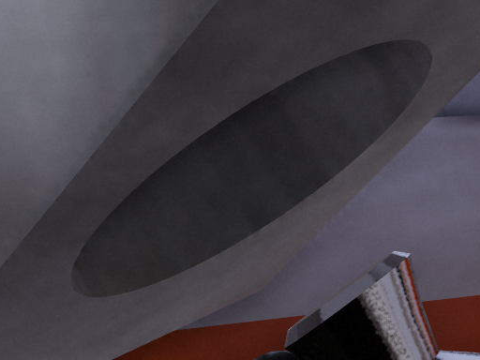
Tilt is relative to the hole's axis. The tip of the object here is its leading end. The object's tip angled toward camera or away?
toward
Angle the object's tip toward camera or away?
away
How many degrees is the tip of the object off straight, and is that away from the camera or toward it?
10°, toward the camera
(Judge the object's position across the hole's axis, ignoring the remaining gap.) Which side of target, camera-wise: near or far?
Far.
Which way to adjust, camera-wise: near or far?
Near.
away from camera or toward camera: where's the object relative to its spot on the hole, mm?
away from camera, 2 mm
